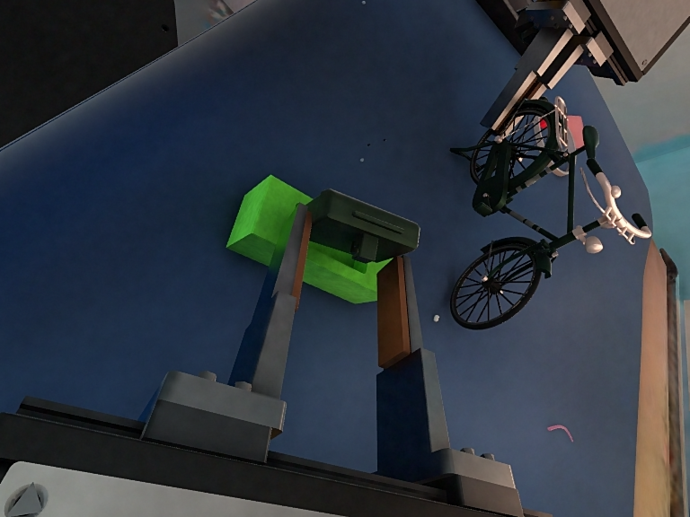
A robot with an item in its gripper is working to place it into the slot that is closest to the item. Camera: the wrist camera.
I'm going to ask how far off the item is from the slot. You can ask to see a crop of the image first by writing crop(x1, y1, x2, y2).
crop(210, 150, 400, 340)
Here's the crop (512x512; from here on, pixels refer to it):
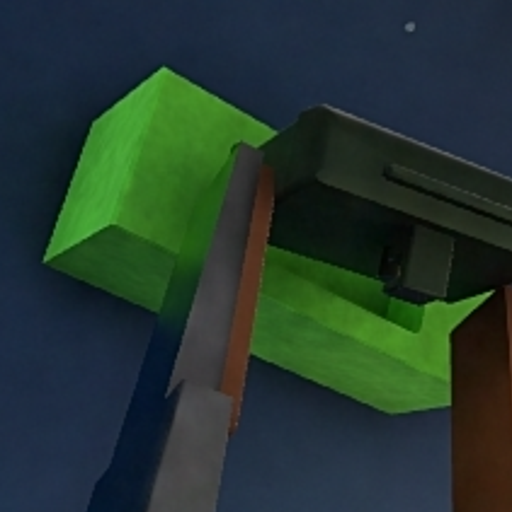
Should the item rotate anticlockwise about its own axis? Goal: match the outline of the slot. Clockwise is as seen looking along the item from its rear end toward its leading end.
No
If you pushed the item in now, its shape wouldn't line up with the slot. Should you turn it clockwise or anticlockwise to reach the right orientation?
Turn it clockwise.
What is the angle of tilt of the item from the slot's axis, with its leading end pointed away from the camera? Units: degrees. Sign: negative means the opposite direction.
10
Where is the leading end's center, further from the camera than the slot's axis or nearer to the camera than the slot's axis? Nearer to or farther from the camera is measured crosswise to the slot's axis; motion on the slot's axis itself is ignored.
Nearer
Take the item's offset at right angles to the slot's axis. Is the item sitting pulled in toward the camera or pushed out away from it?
Pulled in toward the camera, 4.3 mm.
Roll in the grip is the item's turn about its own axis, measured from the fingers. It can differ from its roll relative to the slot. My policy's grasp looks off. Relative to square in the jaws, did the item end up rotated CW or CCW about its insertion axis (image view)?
CCW
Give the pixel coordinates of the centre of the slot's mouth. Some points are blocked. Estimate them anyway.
(331,242)
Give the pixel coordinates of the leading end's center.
(352,233)
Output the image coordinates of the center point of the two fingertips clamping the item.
(370,255)
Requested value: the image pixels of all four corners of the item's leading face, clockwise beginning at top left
(242,153), (465,233), (453,306), (224,231)
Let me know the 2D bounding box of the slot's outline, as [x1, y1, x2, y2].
[206, 139, 436, 336]
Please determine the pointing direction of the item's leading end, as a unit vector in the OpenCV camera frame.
[-0.45, 0.17, 0.87]
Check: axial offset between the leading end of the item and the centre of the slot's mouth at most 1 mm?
No
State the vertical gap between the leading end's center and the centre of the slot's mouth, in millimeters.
11.7
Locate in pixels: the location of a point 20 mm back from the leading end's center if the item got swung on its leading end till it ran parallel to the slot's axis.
(431,202)
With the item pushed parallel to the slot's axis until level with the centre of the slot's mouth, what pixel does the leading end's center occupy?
(312,248)
